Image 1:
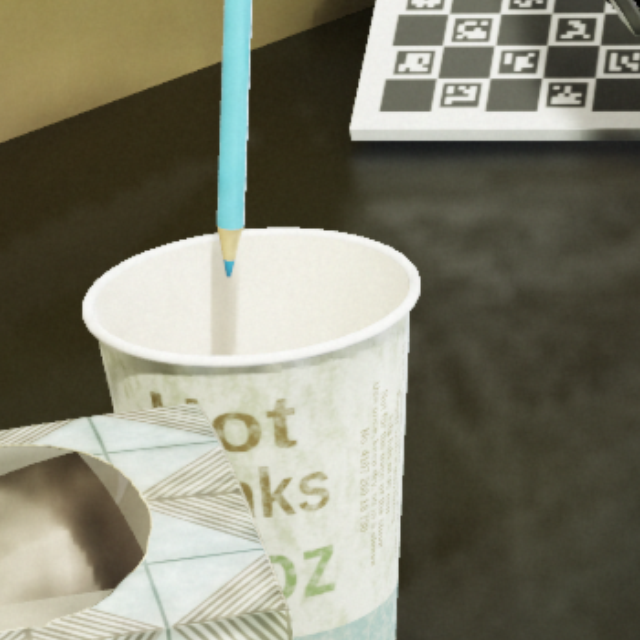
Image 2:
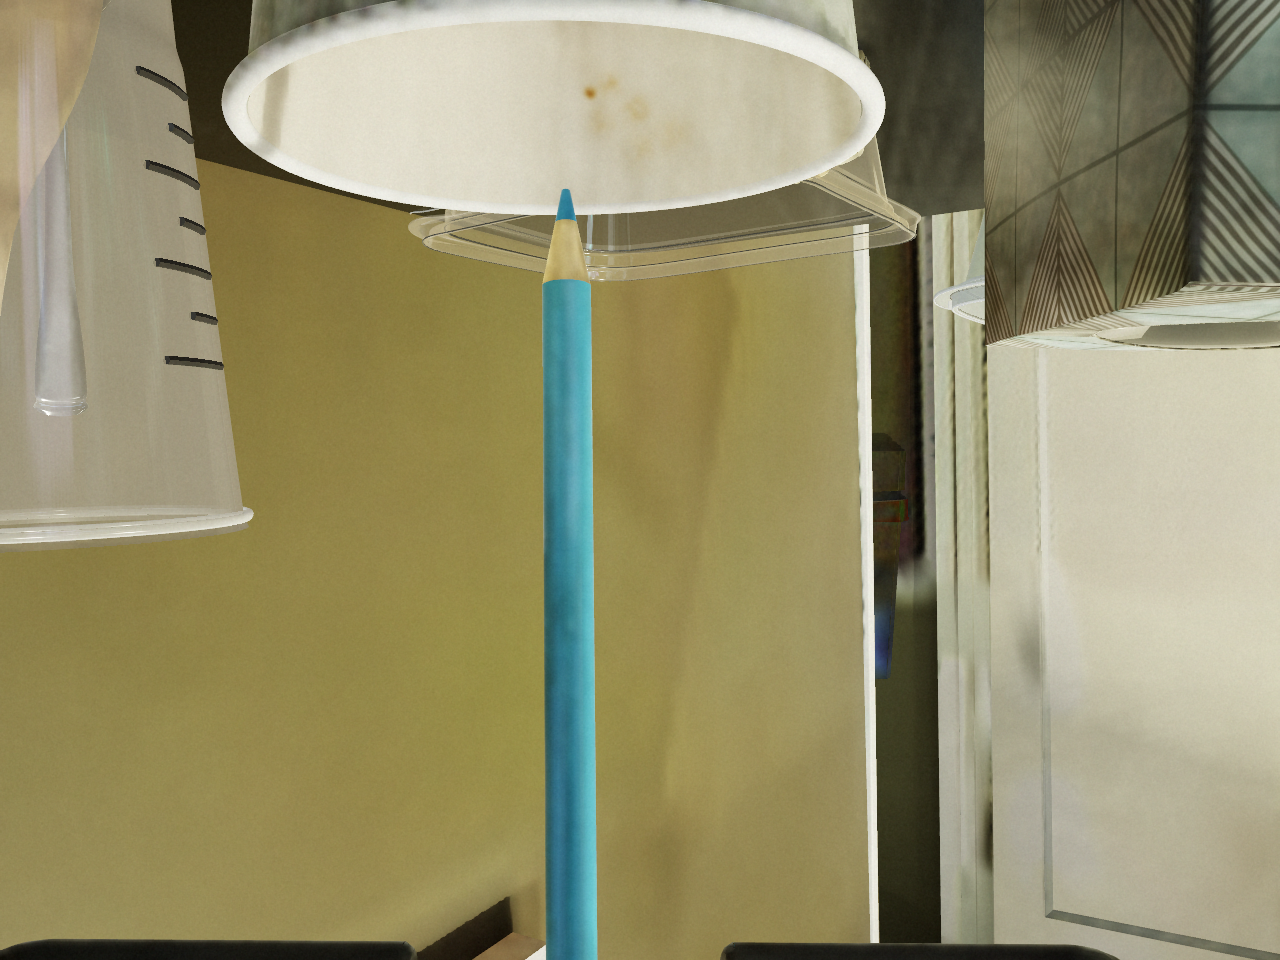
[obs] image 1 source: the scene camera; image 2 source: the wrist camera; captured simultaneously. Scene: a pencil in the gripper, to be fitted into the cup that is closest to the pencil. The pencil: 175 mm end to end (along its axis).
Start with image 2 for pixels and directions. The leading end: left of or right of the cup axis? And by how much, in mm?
Right, 0.6 mm
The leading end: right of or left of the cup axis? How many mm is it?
Right, 0.6 mm
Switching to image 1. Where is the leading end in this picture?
(228, 277)
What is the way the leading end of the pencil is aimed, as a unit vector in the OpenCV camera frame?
[-0.04, 0.94, 0.35]
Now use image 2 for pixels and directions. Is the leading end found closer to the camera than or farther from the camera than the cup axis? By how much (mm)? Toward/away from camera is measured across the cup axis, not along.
Farther, 5.6 mm
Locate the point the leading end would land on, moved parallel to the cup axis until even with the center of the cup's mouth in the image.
(565, 156)
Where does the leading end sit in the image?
(565, 188)
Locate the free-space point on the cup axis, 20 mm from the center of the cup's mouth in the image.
(563, 287)
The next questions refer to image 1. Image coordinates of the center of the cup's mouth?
(251, 290)
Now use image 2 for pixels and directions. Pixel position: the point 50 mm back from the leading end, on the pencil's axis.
(568, 529)
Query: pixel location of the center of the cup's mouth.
(560, 144)
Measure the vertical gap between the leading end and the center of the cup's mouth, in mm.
4.7 mm
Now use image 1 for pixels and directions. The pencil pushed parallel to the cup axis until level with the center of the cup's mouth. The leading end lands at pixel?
(230, 293)
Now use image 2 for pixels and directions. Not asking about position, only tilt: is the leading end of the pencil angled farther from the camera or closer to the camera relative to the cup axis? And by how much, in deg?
Farther, 7 deg
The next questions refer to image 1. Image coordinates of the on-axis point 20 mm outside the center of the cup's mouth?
(244, 219)
